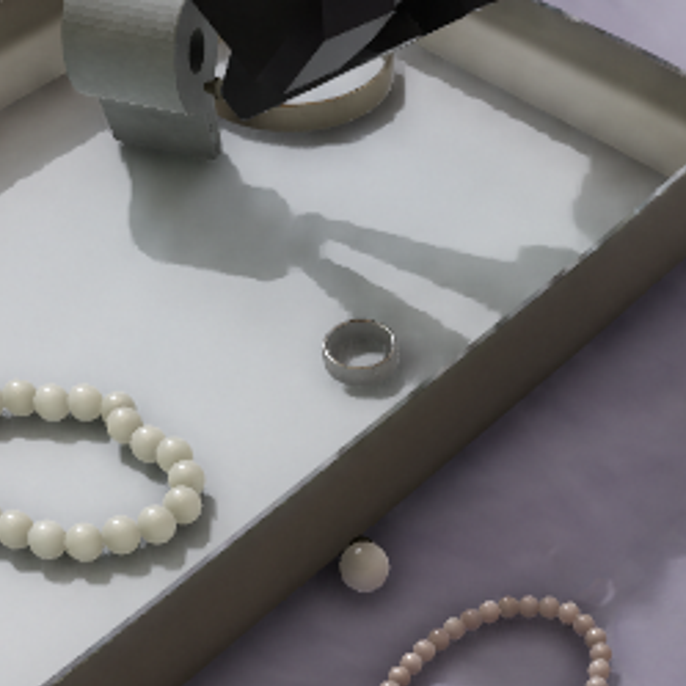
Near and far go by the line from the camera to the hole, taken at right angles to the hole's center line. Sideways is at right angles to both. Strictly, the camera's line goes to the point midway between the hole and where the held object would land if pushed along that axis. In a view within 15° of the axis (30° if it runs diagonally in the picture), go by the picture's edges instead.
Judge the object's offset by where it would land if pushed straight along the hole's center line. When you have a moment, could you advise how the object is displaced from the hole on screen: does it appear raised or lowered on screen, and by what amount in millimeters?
Lowered, 9.4 mm
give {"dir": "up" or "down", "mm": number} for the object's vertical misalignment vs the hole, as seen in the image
{"dir": "down", "mm": 9.4}
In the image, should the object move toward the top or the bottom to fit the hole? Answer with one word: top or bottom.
top
